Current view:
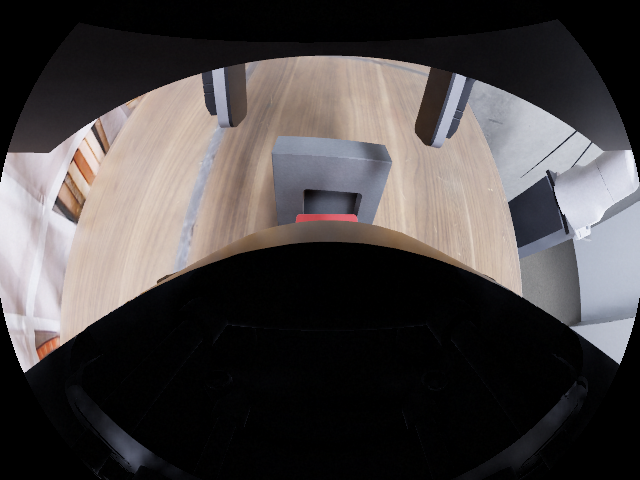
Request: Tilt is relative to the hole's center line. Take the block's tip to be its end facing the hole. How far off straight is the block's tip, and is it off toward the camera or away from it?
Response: 4°, toward the camera

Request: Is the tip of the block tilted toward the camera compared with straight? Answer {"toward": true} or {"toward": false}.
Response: {"toward": true}

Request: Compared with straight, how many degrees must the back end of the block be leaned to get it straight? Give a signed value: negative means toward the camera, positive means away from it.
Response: -4°

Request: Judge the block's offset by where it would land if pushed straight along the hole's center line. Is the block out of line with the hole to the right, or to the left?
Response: left

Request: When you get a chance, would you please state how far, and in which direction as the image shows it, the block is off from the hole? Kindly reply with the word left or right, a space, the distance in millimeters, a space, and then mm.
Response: left 3 mm

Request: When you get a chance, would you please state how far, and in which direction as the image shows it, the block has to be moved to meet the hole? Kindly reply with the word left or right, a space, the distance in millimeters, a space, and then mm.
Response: right 3 mm

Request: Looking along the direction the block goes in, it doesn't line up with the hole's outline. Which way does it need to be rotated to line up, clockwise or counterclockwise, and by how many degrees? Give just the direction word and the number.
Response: clockwise 4

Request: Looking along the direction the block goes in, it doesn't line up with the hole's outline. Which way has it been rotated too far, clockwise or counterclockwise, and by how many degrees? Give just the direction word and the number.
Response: counterclockwise 4

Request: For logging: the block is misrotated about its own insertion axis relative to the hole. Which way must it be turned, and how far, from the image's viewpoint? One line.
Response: clockwise 4 degrees
